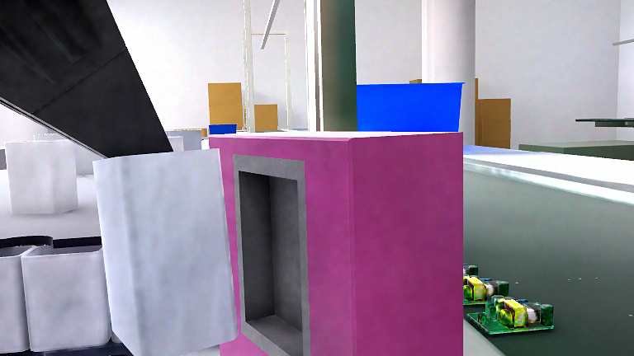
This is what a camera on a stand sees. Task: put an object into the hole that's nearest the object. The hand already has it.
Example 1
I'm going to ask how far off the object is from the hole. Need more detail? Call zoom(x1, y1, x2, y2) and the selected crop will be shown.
zoom(20, 16, 360, 356)
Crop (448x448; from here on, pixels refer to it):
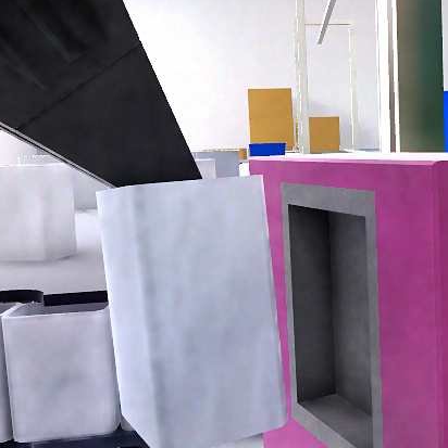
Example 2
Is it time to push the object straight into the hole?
Not yet. Roll the object 5 degrees clockwise, as seen from its back end. Shift the object 9.0 mm down in the image and 3.8 mm closer to the camera. Then push it straight in.
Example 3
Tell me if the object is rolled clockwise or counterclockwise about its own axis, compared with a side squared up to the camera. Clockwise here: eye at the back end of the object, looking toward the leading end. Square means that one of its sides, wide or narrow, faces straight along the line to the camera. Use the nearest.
clockwise
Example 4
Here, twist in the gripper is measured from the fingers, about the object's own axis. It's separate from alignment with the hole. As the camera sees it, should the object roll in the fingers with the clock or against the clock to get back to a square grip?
with the clock
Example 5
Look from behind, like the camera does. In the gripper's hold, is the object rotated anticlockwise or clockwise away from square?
It's rotated anticlockwise by 5 degrees.
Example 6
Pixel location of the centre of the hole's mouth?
[327, 321]
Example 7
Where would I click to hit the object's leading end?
[246, 291]
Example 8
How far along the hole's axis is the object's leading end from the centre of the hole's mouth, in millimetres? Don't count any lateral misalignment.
15.6 mm
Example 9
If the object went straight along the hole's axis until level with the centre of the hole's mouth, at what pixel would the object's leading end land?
[313, 281]
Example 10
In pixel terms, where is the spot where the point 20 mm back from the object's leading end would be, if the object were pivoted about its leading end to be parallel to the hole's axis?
[147, 305]
